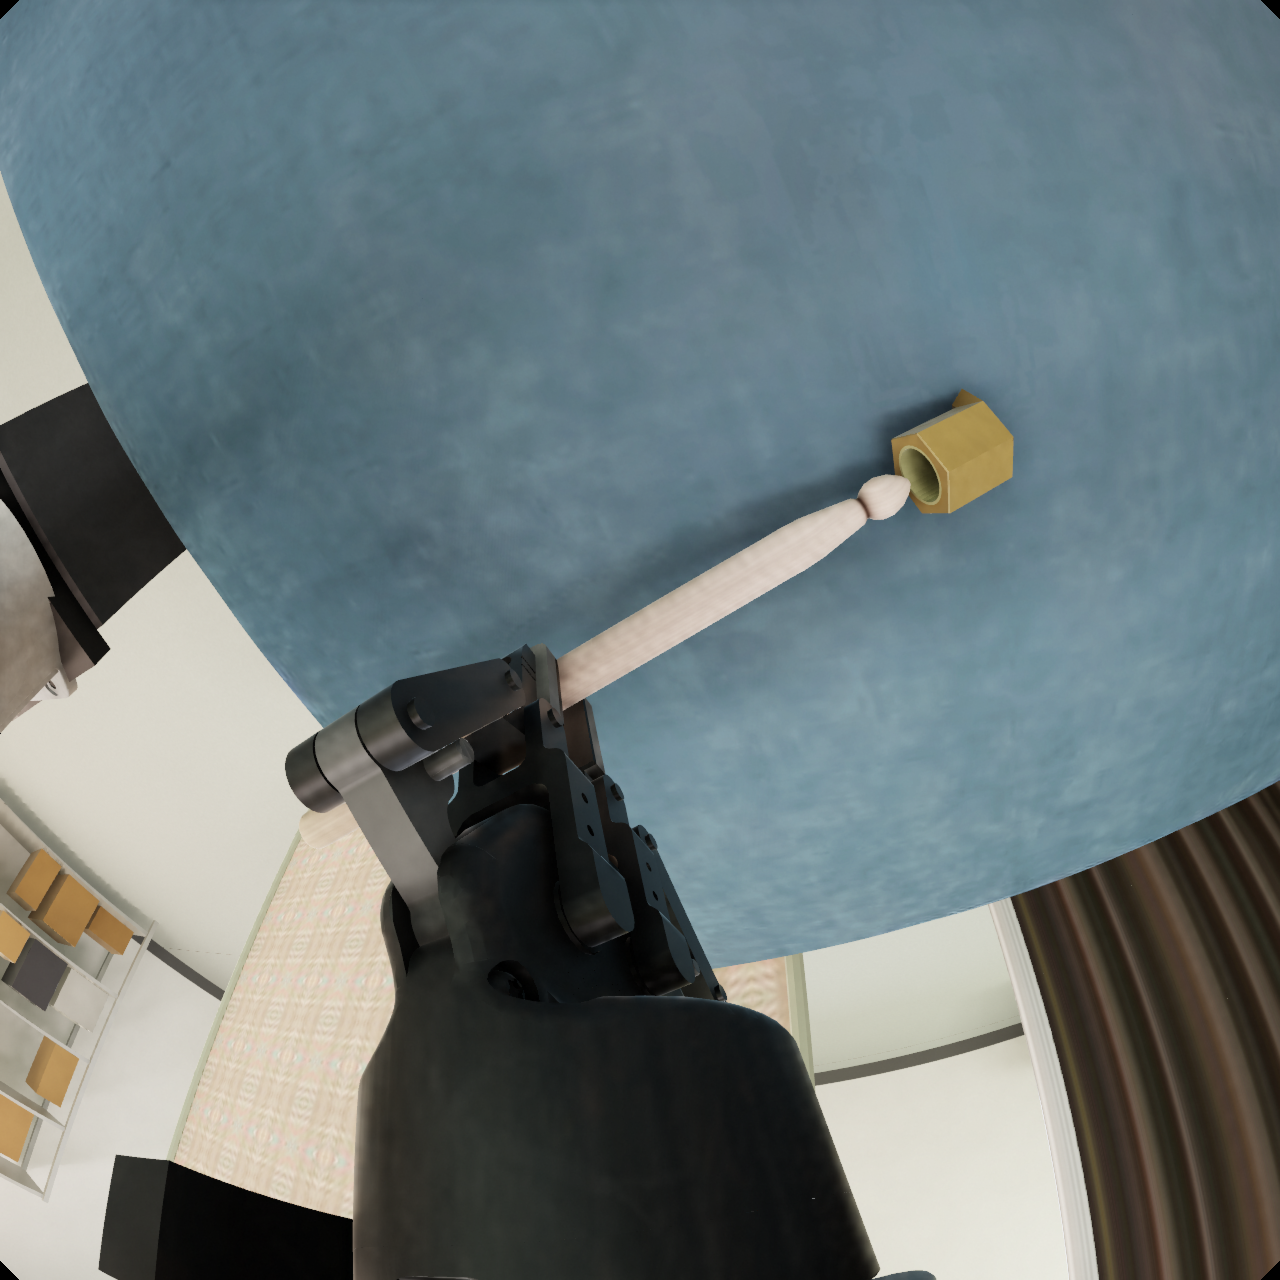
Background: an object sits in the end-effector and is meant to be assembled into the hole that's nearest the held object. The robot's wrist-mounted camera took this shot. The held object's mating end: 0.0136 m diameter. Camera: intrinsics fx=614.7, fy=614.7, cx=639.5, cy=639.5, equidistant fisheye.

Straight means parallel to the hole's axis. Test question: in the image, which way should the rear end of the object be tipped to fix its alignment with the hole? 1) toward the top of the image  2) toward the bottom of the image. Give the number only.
1
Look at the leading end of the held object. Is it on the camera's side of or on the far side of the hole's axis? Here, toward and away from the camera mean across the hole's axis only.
far side
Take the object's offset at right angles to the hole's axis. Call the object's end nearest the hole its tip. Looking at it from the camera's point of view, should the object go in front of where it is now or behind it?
front
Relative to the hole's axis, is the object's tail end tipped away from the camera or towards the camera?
away
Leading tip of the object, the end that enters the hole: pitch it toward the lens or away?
Away
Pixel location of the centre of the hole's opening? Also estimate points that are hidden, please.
(919, 475)
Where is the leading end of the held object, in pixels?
(909, 481)
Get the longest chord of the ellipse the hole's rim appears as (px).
59
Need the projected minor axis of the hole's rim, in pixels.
30
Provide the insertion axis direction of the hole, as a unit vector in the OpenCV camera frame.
[0.88, -0.48, 0.03]
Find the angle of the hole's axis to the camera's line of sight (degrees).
57.8
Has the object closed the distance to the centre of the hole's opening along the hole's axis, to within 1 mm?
yes
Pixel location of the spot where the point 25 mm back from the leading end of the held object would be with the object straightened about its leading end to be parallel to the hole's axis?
(849, 513)
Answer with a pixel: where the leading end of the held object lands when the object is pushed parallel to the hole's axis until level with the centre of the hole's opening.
(909, 481)
